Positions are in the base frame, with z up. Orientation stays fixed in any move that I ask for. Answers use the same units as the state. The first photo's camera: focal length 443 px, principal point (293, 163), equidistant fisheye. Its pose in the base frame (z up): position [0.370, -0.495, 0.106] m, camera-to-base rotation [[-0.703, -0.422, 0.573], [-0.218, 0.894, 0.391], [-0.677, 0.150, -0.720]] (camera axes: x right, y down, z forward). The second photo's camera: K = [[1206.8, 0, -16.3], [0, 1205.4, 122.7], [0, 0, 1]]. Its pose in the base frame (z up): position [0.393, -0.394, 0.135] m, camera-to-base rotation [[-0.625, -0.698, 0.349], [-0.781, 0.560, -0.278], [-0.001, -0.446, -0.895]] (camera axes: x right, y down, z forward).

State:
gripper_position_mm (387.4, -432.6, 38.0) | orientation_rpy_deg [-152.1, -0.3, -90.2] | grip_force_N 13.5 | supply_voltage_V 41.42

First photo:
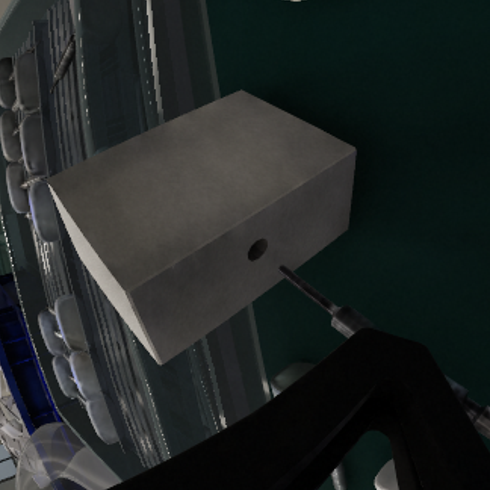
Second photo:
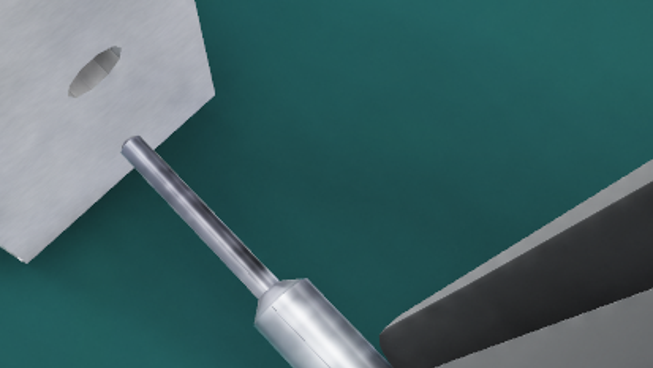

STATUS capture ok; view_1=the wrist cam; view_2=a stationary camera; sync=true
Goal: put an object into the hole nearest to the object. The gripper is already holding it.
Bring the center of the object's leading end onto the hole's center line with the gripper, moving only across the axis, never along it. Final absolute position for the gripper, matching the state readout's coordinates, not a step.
(387.4, -434.2, 39.7)

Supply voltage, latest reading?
41.42 V
